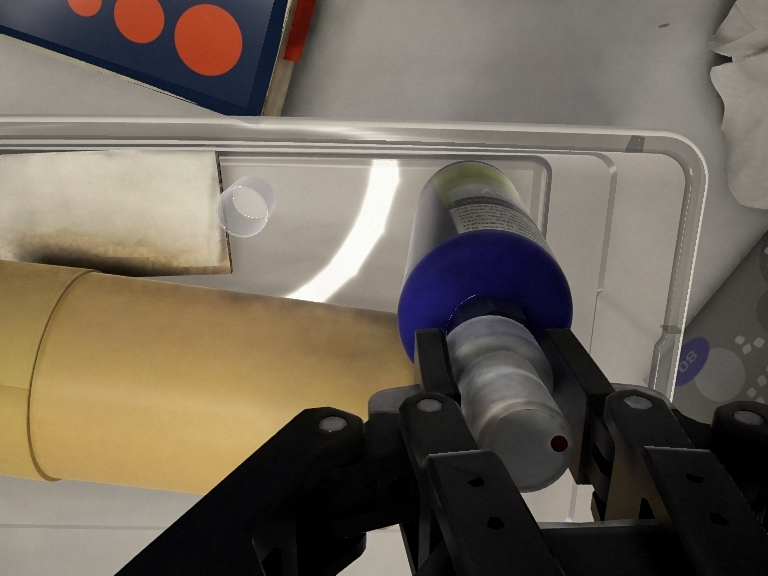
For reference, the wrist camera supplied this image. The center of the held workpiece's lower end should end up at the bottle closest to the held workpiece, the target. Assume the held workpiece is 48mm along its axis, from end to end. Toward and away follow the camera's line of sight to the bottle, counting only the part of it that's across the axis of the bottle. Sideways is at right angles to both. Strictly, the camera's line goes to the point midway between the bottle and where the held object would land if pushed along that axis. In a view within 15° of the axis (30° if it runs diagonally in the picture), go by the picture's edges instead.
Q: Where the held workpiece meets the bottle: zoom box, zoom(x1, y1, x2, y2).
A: zoom(290, 200, 640, 550)
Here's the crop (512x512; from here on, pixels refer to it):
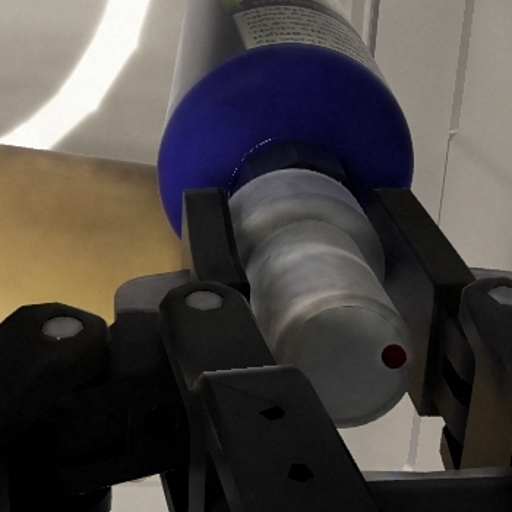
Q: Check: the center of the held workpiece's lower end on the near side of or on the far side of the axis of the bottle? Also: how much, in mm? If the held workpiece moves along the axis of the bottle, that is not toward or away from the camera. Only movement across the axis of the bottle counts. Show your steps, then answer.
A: Leading end at [290, 244], bottle at [301, 220]
Gap along the axis ≈ 2.2 mm
Pushed straight on, it lands at [288, 238]
Its miss has a component of 13.5 px to the far side
Scale that way ≈ 5.06 px/mm
Offset = 13.5 / 5.06 = 2.7 mm
Final answer: far side, 2.7 mm
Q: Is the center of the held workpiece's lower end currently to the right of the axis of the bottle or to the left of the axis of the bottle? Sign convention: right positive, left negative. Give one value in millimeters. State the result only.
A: -3.3
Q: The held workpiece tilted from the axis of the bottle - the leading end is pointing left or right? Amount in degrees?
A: left, 4 degrees
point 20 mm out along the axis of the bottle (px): [321, 272]
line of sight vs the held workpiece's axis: 22 degrees
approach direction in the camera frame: [0.00, -0.33, 0.95]
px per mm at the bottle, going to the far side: 5.1
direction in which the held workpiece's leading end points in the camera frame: [-0.03, -0.21, 0.98]
